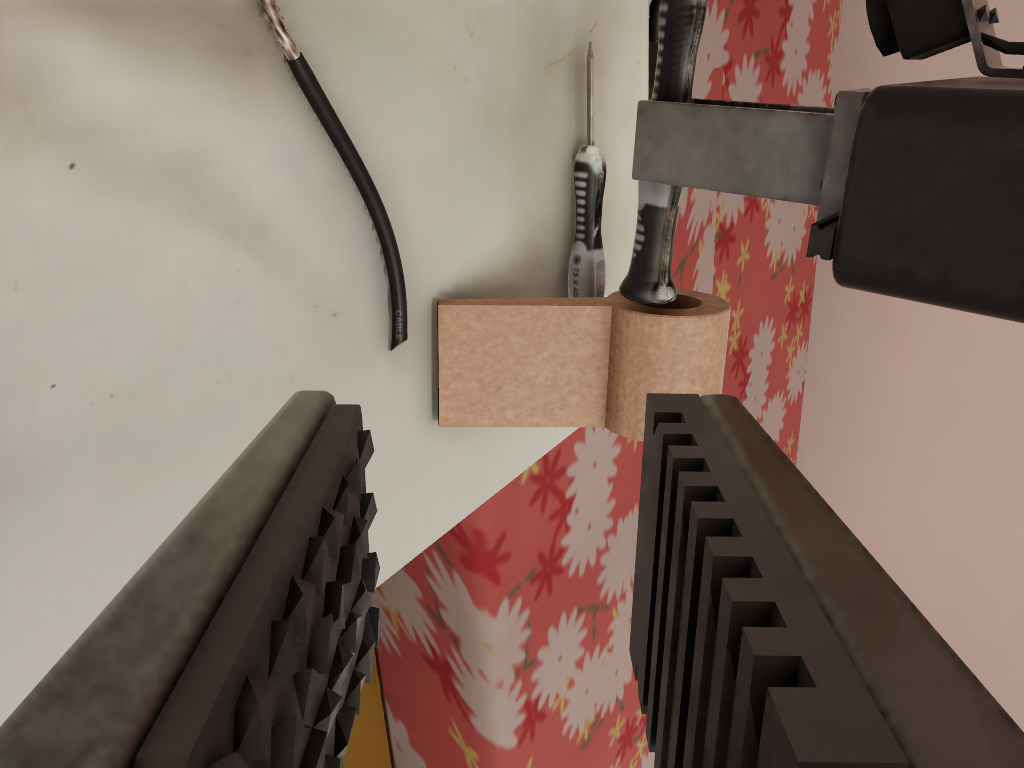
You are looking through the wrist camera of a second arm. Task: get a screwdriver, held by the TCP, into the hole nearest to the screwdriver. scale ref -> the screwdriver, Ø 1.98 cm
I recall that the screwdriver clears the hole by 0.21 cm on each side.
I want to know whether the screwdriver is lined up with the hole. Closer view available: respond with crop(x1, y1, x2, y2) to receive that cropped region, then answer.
crop(510, 110, 750, 350)
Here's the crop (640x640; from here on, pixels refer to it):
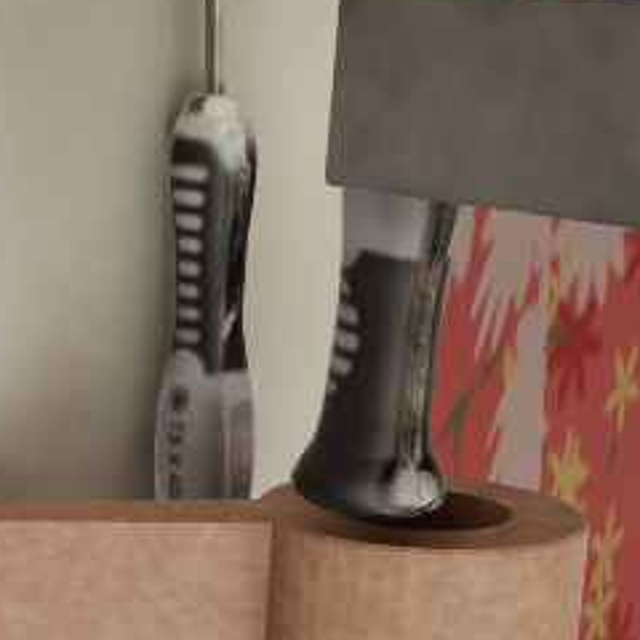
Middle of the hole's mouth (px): [420, 508]
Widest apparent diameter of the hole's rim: 182 px
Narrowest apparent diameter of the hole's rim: 41 px
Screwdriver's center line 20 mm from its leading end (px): [383, 347]
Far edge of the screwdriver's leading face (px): [367, 482]
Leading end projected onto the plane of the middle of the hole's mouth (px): [363, 529]
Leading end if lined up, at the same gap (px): [423, 482]
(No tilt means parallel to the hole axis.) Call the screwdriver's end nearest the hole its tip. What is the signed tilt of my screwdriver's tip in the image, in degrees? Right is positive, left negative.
-3°
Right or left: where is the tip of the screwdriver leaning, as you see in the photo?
left
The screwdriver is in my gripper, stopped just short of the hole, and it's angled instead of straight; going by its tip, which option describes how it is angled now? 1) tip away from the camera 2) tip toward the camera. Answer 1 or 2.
1
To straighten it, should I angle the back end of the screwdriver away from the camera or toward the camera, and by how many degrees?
Away from the camera, 3 degrees
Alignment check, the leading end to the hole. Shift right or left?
Right
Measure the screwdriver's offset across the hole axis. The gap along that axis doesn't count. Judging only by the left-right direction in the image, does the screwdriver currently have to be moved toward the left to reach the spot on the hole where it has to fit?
No
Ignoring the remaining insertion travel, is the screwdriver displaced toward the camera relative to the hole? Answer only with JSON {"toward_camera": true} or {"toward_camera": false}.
{"toward_camera": true}
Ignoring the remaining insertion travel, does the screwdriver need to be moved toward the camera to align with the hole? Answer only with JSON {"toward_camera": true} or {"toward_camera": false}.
{"toward_camera": false}
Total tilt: 4°
